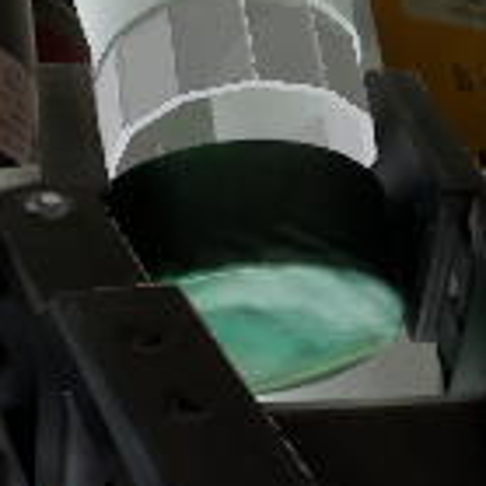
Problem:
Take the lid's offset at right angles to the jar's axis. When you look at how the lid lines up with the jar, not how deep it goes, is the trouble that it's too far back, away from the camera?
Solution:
Yes
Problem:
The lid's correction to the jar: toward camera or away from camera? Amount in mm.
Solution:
Toward camera, 6.4 mm.
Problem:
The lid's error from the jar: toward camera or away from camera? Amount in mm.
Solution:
Away from camera, 6.4 mm.
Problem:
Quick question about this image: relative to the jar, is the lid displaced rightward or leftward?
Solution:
It's displaced leftward.
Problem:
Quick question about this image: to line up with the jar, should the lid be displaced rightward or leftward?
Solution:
It should be displaced rightward.
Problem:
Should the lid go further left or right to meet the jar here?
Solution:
right
